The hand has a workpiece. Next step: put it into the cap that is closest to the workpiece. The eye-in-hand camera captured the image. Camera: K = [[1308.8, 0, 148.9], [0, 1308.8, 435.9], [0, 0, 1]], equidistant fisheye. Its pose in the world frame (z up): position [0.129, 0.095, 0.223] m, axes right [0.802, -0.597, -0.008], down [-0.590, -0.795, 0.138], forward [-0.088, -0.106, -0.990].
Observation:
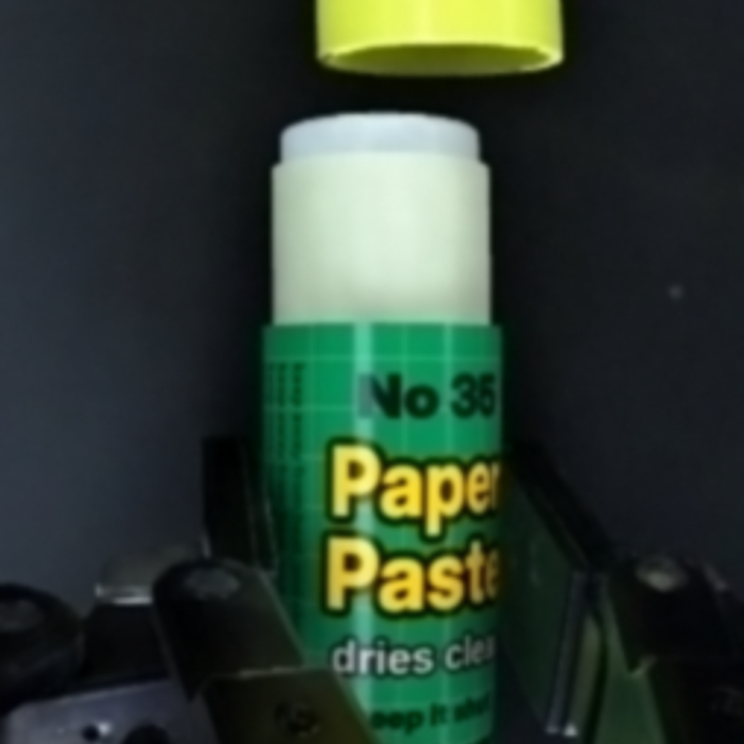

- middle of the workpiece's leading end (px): x=379, y=131
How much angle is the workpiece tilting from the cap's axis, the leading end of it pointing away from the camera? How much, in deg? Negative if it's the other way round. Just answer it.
5
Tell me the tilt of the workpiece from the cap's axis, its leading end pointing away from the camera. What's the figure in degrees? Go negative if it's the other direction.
5
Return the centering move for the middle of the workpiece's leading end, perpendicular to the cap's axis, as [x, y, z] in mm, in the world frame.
[6.0, -4.3, 3.3]
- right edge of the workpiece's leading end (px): x=478, y=130
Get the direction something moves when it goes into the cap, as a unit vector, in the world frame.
[0.58, 0.81, 0.00]
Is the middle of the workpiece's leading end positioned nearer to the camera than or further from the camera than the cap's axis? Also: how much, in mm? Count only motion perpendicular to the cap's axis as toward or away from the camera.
Hard to tell from this view: somewhere between 4.0 mm nearer and 8.0 mm further. A closer look or another angle would help.
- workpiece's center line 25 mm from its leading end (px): x=381, y=329
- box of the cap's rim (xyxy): [329, 42, 551, 74]
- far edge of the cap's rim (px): x=438, y=74
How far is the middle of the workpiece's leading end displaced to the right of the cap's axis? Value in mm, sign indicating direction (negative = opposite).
-7.8
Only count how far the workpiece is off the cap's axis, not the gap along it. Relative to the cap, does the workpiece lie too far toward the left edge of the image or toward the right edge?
It lies too far toward the left edge.
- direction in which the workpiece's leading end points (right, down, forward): [0.00, -1.00, -0.05]
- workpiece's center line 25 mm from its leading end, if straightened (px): x=382, y=329
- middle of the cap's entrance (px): x=440, y=60
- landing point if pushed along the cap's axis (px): x=377, y=62
